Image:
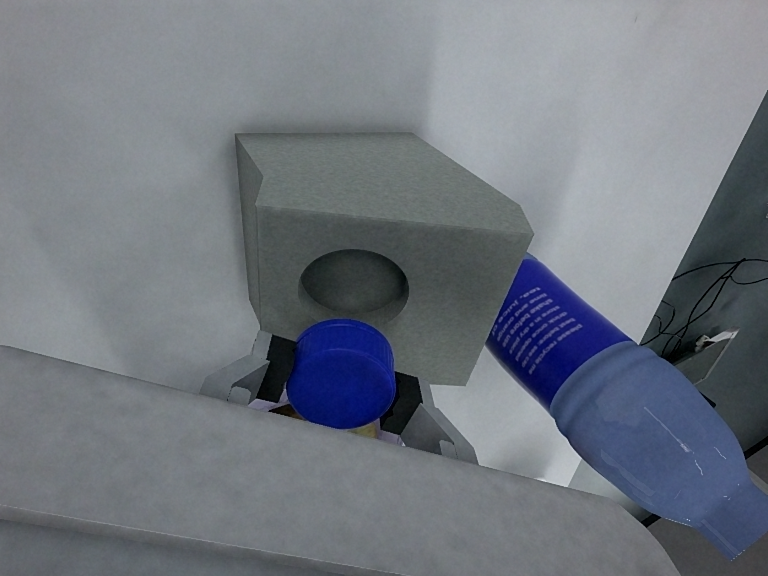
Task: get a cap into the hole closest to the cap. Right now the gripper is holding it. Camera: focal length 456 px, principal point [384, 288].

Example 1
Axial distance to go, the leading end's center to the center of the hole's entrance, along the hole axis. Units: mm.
21 mm

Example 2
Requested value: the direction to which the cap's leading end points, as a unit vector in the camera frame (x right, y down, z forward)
[-0.06, -0.50, 0.86]

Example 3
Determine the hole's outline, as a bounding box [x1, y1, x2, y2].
[297, 249, 408, 331]

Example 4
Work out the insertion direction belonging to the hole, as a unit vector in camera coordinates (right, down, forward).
[-0.05, -0.67, 0.74]

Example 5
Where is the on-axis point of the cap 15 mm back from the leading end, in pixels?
[341, 386]

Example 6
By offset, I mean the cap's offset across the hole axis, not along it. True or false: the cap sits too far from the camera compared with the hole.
True

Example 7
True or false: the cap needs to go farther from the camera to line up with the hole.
False

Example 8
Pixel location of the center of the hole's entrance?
[353, 293]

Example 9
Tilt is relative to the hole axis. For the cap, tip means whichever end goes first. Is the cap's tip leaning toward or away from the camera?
It's leaning away from the camera.

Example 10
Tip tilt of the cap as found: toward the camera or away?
As found, the tip is tilted 12° away from the camera.

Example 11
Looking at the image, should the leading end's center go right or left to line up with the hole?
Right

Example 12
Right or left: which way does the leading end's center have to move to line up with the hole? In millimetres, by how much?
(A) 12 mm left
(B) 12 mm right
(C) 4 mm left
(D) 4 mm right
D

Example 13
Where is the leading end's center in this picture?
[342, 360]

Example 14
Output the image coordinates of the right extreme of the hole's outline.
[408, 294]

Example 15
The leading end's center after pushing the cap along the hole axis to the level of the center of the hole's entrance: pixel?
[343, 322]
